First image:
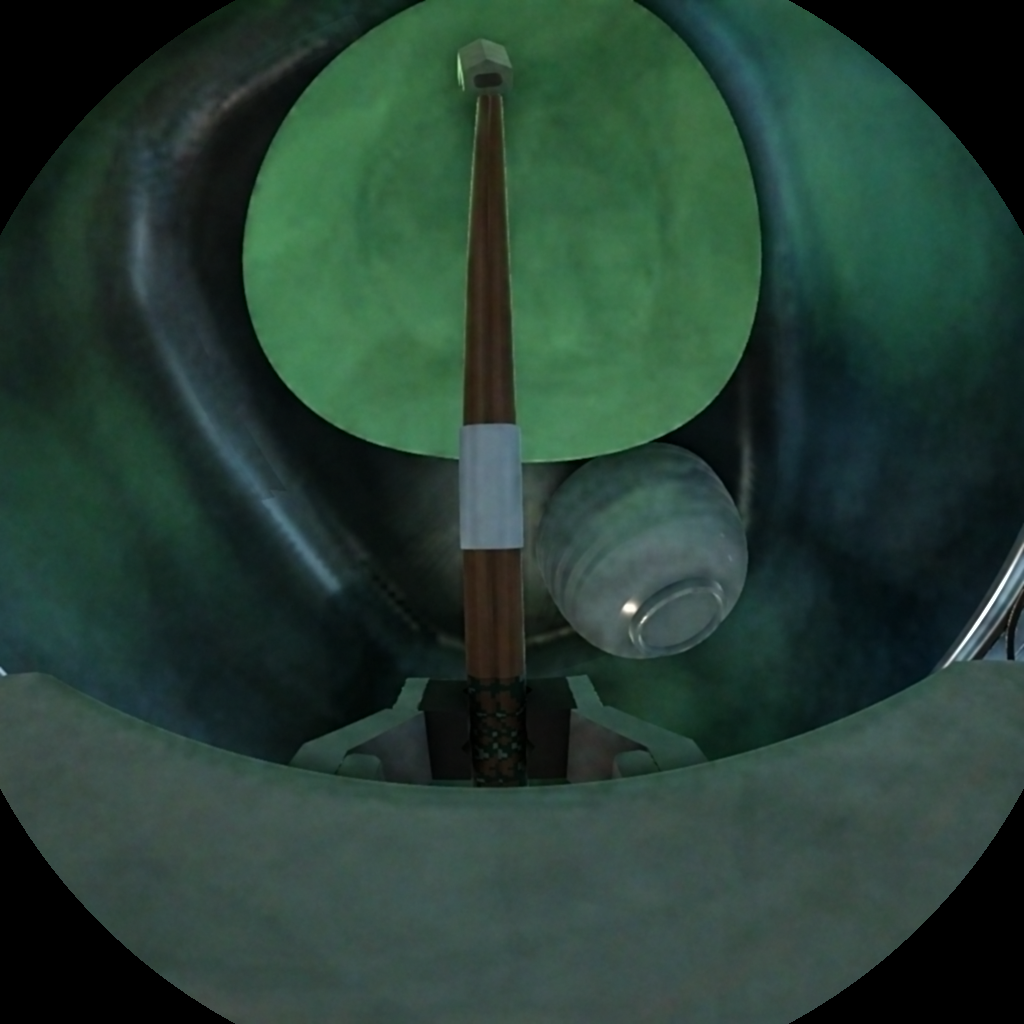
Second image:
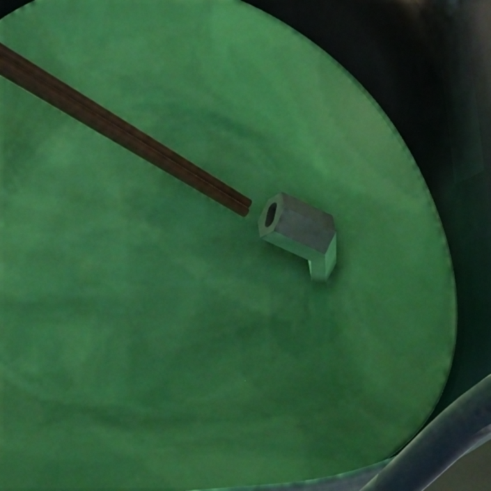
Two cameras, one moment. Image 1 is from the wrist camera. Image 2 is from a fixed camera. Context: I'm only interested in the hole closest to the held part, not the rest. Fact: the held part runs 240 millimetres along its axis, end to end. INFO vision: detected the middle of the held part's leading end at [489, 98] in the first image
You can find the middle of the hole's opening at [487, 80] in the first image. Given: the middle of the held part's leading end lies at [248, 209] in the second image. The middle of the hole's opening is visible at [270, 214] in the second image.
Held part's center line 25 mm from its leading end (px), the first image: [489, 134]
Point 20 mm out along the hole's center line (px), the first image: [494, 105]
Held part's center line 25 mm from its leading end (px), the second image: [192, 175]
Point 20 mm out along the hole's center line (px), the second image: [225, 193]
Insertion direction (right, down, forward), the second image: [0.83, 0.38, 0.41]
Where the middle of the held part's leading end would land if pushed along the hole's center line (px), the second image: [265, 217]
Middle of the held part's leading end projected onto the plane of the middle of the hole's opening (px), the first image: [487, 88]
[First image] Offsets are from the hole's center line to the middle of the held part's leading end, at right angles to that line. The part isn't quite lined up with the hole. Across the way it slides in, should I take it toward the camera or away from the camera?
toward
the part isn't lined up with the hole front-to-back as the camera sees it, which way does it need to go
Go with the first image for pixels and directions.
forward, toward the camera
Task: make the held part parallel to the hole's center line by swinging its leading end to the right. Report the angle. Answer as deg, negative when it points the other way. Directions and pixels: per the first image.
-6
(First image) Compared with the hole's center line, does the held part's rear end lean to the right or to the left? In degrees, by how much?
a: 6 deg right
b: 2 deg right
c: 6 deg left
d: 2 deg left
c
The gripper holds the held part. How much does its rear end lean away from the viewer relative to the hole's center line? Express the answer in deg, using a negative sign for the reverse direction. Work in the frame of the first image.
-2
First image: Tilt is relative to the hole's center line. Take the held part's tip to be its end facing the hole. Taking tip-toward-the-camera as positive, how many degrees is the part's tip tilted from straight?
-2 degrees
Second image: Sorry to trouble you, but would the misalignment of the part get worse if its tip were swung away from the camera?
No
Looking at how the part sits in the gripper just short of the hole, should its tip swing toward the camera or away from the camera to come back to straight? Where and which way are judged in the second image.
Its tip should swing 3° away from the camera.
